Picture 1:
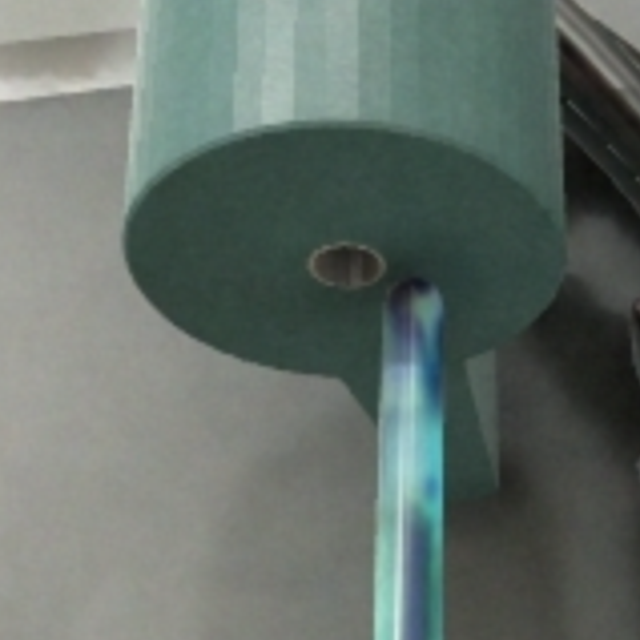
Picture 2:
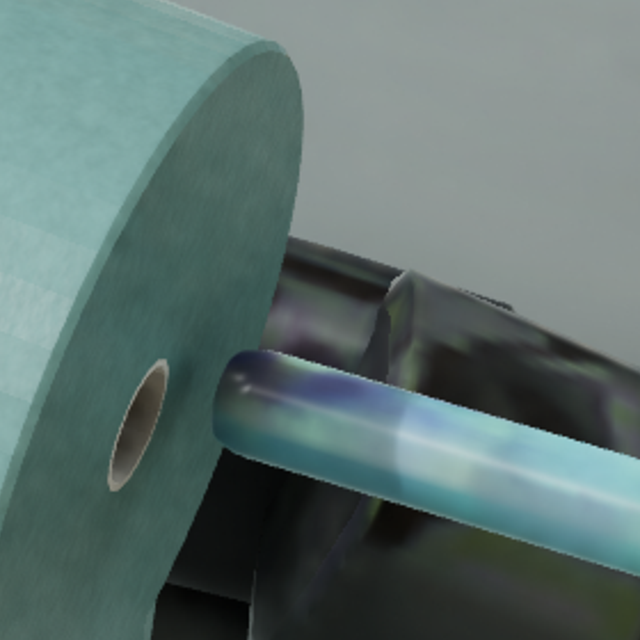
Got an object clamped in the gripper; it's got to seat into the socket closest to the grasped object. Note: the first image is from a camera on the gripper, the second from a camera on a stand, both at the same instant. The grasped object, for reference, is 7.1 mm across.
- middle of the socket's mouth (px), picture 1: (347, 266)
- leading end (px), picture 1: (413, 292)
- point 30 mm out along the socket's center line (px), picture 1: (343, 490)
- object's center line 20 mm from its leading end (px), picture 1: (411, 430)
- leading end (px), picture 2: (225, 394)
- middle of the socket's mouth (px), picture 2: (138, 425)
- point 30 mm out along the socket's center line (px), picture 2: (567, 594)
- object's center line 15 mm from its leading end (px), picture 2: (439, 458)
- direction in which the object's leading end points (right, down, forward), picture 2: [-0.91, -0.27, 0.32]
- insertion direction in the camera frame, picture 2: [-0.90, -0.35, 0.24]
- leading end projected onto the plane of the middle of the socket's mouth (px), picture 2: (183, 377)
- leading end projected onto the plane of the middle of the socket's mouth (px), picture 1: (413, 271)

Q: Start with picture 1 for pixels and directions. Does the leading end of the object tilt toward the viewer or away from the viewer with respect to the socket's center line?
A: away

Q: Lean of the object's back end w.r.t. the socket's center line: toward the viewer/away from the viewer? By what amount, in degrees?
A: 6° toward

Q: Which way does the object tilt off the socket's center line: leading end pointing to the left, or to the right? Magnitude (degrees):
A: 1° right

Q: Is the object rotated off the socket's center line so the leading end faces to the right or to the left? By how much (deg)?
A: 1° right

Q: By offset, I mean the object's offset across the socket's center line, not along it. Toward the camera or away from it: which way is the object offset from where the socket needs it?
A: Away

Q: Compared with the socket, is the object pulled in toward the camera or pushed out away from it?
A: Pushed out

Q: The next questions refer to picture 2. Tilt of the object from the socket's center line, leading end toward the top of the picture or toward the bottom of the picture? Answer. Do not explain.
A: down

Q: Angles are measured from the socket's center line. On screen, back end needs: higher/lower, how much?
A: Lower, 4°
